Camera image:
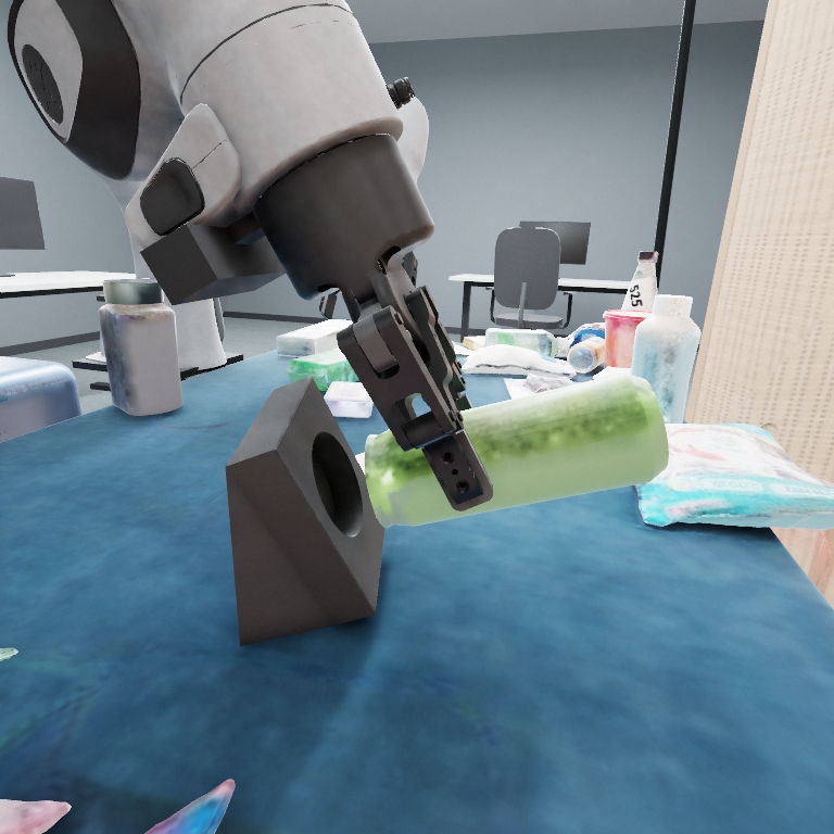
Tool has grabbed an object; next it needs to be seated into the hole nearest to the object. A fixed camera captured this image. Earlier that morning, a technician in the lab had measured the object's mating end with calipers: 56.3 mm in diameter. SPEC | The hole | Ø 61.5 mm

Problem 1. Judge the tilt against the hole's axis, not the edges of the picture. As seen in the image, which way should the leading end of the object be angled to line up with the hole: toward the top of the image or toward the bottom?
bottom

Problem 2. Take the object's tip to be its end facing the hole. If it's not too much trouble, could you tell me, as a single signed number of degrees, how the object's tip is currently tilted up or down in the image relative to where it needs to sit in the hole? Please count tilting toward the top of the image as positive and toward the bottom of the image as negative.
+6°

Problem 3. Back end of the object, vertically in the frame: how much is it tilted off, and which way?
6°, down

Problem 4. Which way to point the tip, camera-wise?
Away from the camera.

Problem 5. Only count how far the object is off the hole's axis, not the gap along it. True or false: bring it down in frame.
False

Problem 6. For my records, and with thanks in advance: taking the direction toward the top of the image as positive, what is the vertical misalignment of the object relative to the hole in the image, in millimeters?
-5.8 mm

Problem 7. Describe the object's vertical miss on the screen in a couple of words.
Too far down
